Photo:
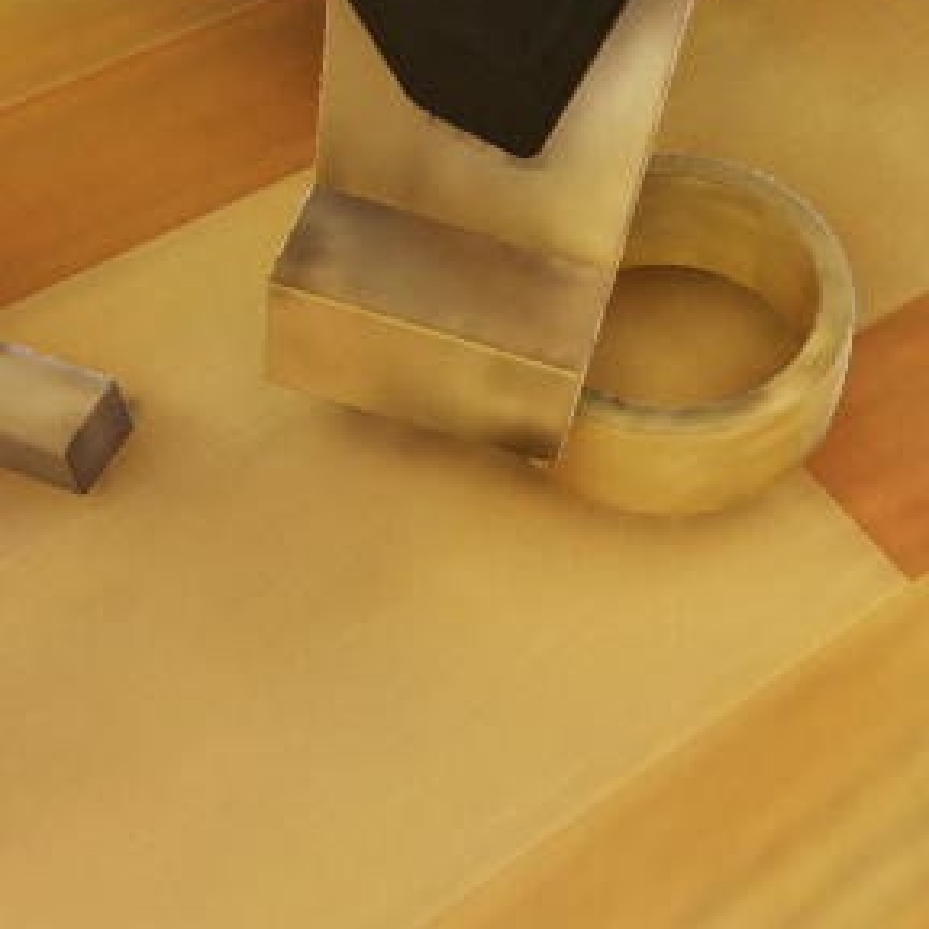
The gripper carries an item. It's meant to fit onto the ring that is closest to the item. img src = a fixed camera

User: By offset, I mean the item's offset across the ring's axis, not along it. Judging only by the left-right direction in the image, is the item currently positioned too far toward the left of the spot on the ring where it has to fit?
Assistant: Yes
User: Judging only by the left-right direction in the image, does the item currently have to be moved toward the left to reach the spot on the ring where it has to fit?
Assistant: No
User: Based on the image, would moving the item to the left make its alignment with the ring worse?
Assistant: Yes
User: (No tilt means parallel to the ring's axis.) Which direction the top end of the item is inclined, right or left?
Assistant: It is inclined to the right.
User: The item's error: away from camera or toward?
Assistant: Toward the camera.
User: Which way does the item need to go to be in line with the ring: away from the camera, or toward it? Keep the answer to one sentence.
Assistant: It needs to go away from the camera.
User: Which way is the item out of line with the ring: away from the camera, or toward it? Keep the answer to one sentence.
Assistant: It is out of line toward the camera.
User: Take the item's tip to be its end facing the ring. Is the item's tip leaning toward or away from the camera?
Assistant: It's leaning toward the camera.
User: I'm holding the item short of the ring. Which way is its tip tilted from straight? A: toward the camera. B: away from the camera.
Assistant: A
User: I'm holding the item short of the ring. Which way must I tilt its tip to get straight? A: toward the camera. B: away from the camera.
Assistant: B
